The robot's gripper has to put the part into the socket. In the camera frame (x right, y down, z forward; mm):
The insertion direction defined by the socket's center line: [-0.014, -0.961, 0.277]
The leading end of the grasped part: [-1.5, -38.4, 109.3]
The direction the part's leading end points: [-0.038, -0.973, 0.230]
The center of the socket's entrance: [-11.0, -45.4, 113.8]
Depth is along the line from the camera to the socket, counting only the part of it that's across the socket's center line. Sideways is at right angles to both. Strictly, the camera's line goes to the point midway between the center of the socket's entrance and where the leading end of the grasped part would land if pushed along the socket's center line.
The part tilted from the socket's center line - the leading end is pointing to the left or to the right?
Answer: left

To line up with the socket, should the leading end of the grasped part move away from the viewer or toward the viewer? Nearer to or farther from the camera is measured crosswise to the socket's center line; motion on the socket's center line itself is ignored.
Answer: away

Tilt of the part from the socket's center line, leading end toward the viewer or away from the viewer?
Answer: toward

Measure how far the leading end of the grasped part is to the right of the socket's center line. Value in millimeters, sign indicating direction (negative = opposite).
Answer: 9.3
